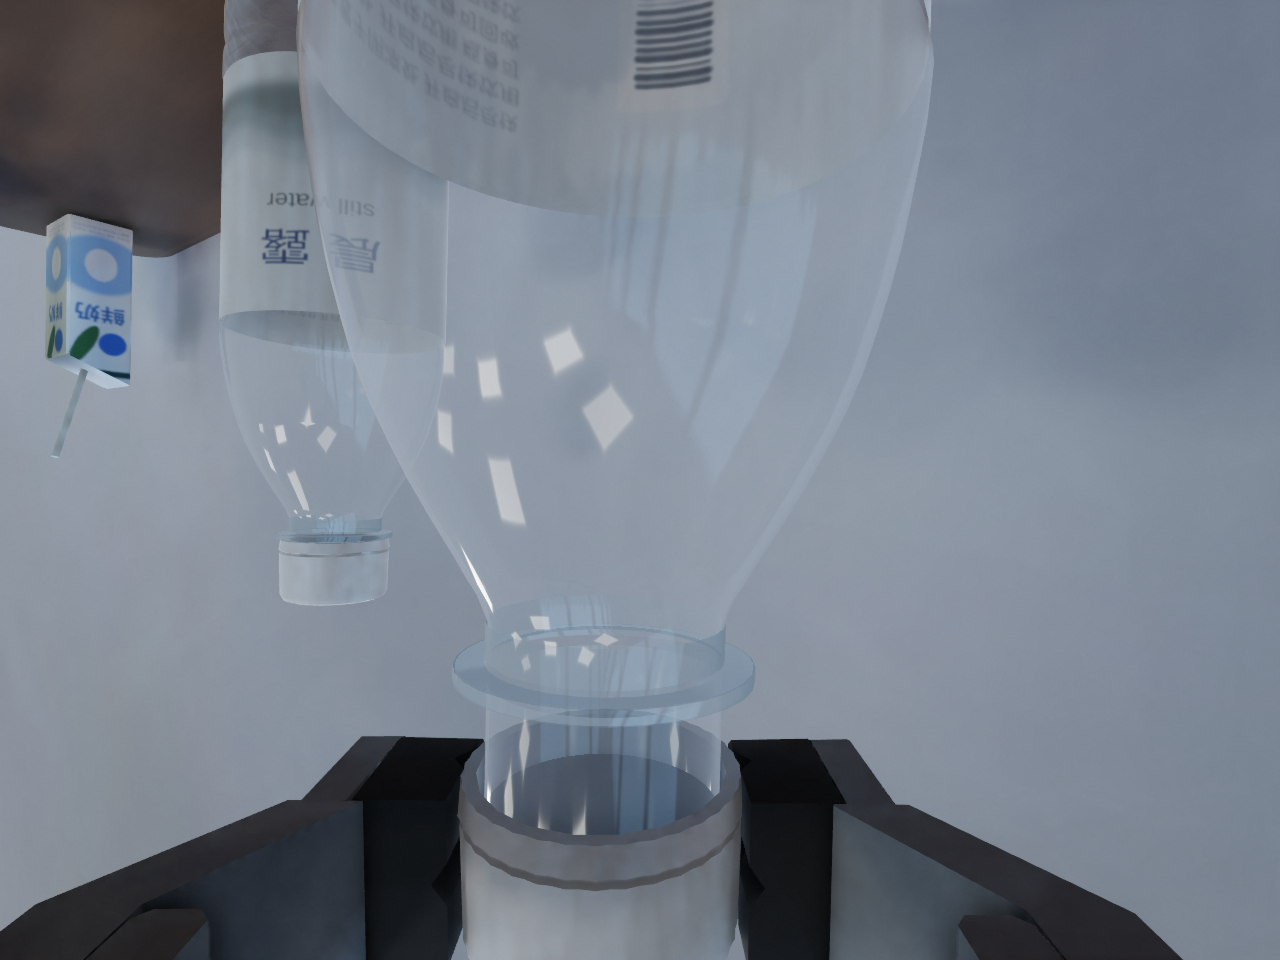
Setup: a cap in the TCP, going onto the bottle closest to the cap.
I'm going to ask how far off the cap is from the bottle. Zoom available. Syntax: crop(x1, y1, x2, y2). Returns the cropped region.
crop(400, 460, 900, 960)
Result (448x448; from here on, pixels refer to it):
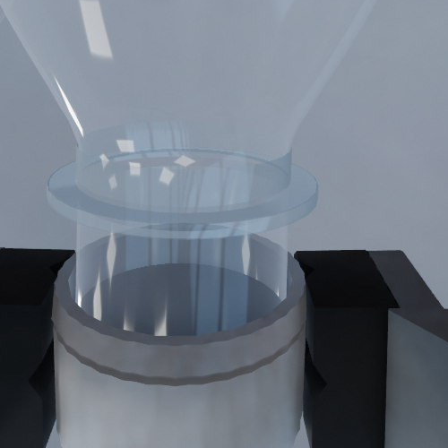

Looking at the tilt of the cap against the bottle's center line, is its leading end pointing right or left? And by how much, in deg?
1 deg left

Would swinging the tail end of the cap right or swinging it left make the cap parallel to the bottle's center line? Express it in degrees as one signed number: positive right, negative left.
-1

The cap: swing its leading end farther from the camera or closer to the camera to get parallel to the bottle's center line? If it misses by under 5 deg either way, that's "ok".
ok

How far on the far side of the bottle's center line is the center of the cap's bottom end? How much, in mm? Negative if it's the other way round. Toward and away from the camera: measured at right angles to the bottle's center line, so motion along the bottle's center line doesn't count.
-0.1

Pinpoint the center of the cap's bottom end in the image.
[181, 271]

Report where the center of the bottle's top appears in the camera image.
[184, 192]

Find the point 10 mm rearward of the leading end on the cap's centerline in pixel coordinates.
[180, 349]

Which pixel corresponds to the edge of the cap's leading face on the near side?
[179, 347]

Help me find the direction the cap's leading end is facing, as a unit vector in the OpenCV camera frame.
[0.01, -1.00, -0.05]

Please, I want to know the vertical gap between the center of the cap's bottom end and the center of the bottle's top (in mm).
9.9

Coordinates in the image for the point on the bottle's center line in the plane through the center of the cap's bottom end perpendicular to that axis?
[182, 271]

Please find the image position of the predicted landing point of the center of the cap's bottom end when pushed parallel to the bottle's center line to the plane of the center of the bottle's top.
[183, 193]

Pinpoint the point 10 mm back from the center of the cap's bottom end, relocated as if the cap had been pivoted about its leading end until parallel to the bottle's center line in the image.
[179, 350]

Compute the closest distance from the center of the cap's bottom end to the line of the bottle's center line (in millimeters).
0.2
